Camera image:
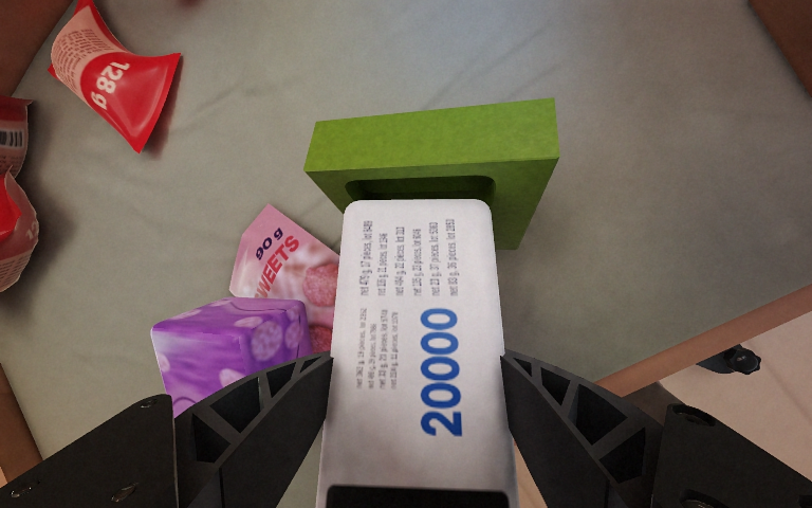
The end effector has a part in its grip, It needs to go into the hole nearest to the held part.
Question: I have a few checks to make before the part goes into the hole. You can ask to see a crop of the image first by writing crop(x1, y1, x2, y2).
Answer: crop(160, 38, 630, 508)
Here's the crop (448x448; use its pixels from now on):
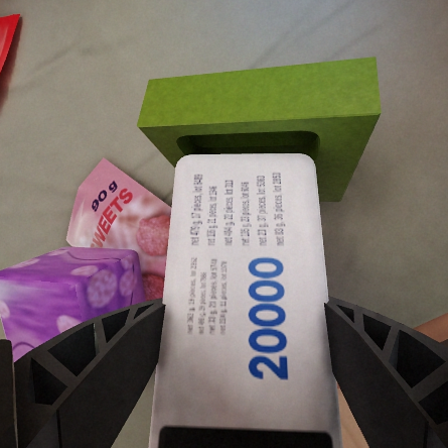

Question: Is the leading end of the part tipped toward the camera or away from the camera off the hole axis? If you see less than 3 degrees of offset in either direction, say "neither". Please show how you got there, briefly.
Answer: If it were straight, the part would be seen about 61° from end-on
It's seen about 61° from end-on
Its tail end leans 61 - 61 = 0°
Answer: neither

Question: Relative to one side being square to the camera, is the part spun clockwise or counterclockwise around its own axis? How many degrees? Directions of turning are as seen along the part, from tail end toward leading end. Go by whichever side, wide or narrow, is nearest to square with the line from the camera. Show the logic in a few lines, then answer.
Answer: Across its leading end, its midline runs from [186, 162] to [304, 160]
Square to the camera, that would run from [186, 161] to [304, 161]
So it's rolled about 0°
Answer: 0 degrees

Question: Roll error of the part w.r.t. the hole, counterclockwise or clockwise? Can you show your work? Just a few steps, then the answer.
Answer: Across its leading end, its midline runs from [186, 162] to [304, 160]
Matched to the hole, that would run from [189, 166] to [305, 155]
So it's rolled about 10° clockwise
Answer: Clockwise

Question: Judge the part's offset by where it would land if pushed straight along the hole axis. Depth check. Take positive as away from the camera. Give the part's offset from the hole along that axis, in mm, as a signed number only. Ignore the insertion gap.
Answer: +4.0
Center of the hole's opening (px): [246, 150]
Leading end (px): [244, 161]
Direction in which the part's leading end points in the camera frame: [0.01, -0.95, 0.33]
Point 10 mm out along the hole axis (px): [244, 168]
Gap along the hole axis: 4.2 mm
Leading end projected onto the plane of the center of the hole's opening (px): [245, 154]
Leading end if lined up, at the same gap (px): [245, 157]
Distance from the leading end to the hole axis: 4.0 mm
